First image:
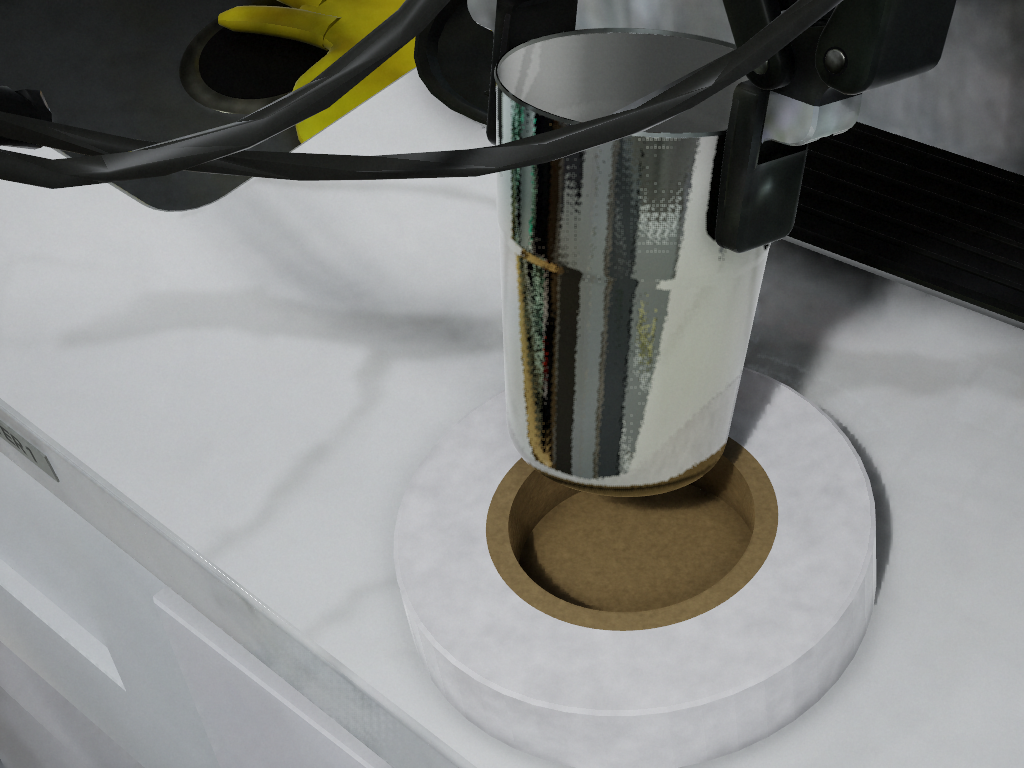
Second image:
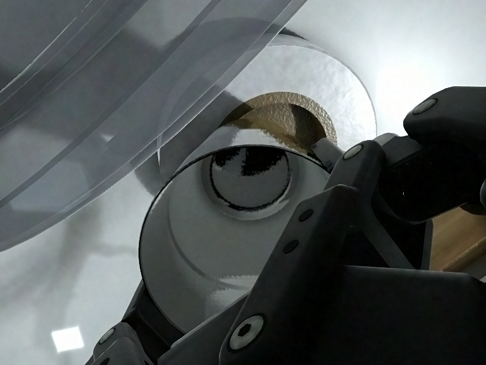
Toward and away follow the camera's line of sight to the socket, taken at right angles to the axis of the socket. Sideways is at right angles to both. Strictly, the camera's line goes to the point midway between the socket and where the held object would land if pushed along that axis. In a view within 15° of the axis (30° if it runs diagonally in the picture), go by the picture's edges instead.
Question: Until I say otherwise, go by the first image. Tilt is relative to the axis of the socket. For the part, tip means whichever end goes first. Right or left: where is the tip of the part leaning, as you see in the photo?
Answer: left

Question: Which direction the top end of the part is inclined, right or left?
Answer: It is inclined to the right.

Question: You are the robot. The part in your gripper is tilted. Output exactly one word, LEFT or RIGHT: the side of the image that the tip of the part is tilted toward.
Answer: LEFT

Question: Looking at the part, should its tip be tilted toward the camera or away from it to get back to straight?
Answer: away

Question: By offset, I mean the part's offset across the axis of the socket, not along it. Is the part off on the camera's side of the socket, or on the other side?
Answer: the other side

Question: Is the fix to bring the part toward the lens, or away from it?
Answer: Toward the lens, 15 mm.

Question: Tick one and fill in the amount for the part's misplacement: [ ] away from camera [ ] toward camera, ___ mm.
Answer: Away from camera, 15 mm

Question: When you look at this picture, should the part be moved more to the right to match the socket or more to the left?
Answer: right

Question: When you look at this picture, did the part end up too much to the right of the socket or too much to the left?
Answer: left
